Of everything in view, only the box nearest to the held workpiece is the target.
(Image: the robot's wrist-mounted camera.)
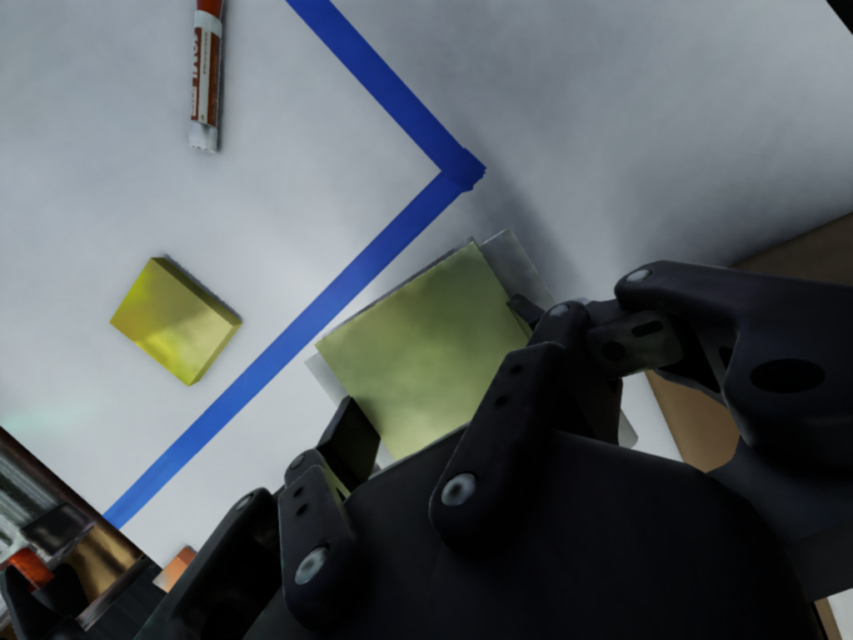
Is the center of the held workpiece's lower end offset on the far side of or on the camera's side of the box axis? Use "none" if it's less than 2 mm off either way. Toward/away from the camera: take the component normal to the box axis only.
Camera's side
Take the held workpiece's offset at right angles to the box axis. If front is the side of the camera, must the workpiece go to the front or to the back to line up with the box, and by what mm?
To the back, 17.8 mm.
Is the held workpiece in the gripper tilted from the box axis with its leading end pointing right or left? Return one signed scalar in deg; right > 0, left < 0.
0
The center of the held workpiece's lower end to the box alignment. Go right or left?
Right
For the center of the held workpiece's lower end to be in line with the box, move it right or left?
Right
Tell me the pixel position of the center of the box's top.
(463, 400)
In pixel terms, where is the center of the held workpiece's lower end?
(443, 366)
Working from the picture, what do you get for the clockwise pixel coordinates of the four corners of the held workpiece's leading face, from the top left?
(322, 338), (475, 240), (568, 395), (416, 474)
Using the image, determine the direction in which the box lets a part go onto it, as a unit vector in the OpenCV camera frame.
[0.08, -0.18, 0.98]
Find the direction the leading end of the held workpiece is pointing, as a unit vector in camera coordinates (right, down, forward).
[0.09, -0.19, 0.98]
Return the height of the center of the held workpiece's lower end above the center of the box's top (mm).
4.9 mm
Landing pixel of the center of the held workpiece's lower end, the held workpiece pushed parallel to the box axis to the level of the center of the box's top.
(443, 362)
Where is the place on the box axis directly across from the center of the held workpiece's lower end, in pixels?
(463, 405)
